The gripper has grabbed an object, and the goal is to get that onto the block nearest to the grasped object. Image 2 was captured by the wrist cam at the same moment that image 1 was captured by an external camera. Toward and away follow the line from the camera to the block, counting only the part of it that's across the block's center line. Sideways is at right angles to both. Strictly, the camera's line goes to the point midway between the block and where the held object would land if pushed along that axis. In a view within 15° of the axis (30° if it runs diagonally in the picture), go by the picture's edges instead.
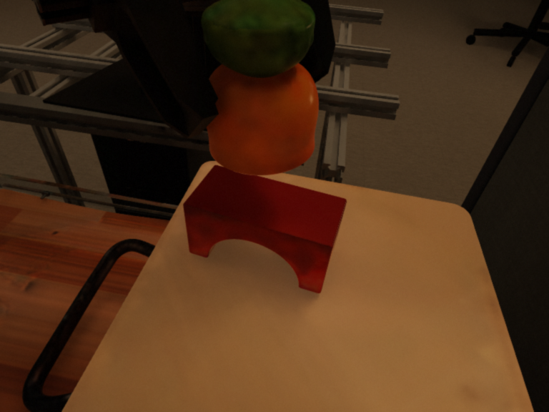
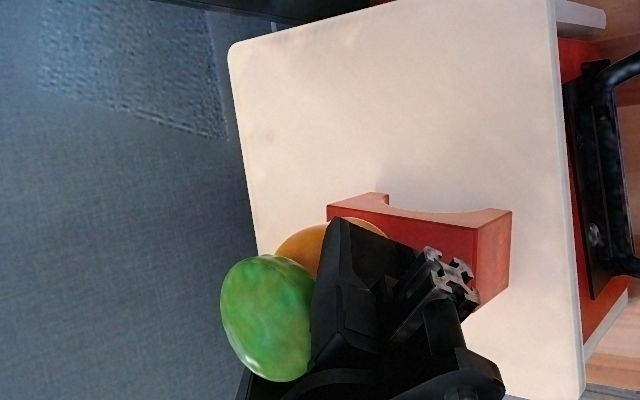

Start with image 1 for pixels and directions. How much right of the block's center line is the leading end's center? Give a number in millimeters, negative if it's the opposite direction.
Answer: -2.9

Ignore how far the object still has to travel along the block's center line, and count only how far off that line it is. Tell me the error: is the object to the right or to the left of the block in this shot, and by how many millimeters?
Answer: To the left, 2.9 millimeters

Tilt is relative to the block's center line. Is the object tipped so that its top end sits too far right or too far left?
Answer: left

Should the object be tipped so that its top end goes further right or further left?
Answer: right

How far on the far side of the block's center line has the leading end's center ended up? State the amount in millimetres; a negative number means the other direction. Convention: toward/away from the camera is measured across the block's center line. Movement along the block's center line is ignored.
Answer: -0.4
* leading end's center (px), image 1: [262, 144]
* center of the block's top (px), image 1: [267, 200]
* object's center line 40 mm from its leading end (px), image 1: [258, 22]
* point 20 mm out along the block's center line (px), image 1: [269, 159]
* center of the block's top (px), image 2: [393, 255]
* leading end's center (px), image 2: [354, 274]
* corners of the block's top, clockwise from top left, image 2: [324, 204], [476, 228], [473, 315], [326, 277]
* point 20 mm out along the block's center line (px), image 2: [360, 271]
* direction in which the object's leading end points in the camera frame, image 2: [0.58, -0.17, 0.79]
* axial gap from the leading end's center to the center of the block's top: 26.6 mm
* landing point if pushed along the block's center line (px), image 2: [399, 253]
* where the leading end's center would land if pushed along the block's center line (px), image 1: [259, 201]
